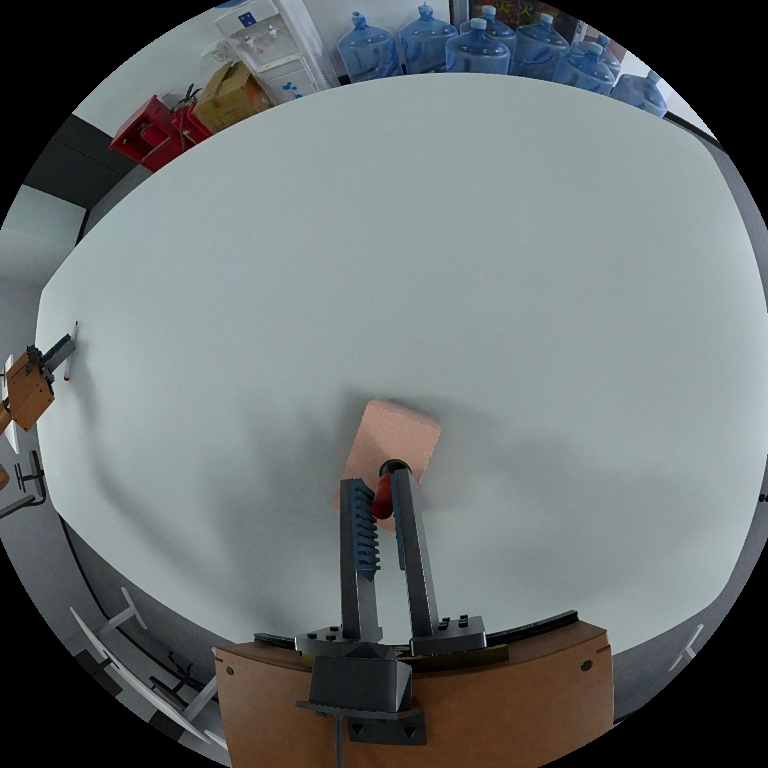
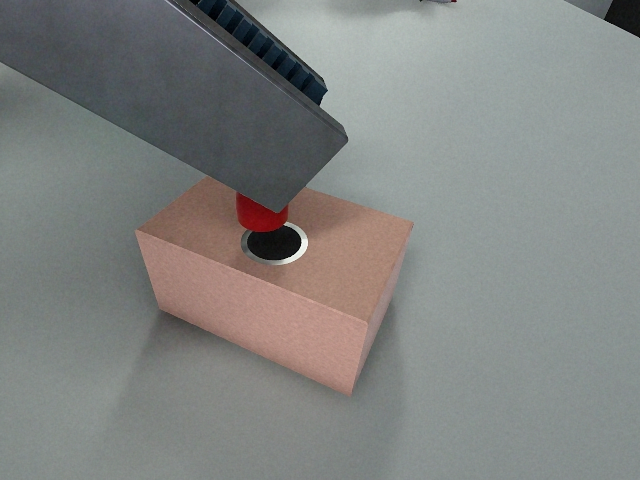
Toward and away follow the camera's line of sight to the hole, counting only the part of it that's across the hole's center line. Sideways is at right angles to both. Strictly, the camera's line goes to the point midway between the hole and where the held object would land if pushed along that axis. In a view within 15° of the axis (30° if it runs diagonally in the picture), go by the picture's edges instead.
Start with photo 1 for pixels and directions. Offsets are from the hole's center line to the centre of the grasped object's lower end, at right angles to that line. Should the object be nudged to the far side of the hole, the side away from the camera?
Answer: No

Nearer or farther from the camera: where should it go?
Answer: nearer
